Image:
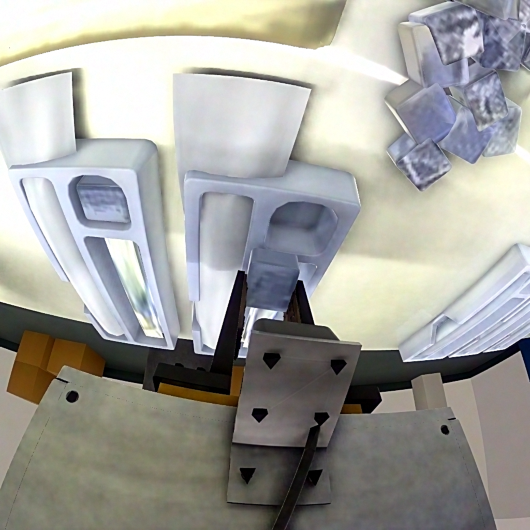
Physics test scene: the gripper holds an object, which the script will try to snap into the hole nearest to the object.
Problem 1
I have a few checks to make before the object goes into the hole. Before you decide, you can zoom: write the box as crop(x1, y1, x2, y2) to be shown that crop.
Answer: crop(160, 110, 390, 340)
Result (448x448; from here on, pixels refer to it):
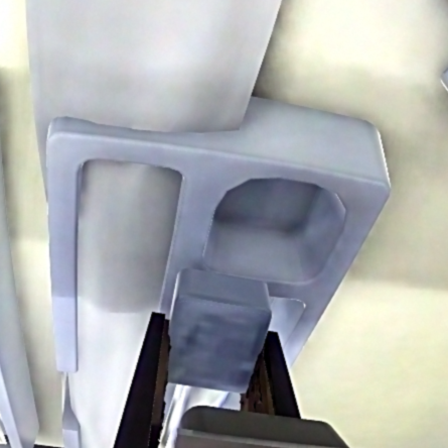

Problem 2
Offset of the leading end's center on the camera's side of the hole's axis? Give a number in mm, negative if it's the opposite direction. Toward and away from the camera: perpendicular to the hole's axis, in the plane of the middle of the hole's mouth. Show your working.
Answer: Leading end at (214, 315), hole at (274, 239)
Gap along the axis ≈ 7.6 mm
Pushed straight in, it lands at (213, 297)
Its miss has a component of 52.7 px further from the camera
Scale that way ≈ 2.2 px/mm
Offset = 52.7 / 2.2 = 24.0 mm
Answer: -24.0

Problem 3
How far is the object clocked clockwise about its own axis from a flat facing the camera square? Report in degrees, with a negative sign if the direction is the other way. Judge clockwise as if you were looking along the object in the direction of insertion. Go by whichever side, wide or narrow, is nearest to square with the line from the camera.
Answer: 12

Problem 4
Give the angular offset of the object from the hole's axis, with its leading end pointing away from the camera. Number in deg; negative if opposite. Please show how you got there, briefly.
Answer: Leading end at (214, 315)
10 mm back along its center line: (214, 334)
If it were straight, that would be at (214, 342)
The difference has a component of 6.5 px nearer to the camera
At about 1.91 px/mm, that's 6.5 / 1.91 = 3.4 mm
Its rear end leans asin(3.4 / 10) = 20° that way, so its leading end points further from the camera
Answer: 20
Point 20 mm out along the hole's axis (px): (281, 294)
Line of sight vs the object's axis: 33°
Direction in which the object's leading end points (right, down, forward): [0.01, -0.53, 0.85]
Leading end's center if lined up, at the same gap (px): (276, 259)
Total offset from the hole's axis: 30.9 mm
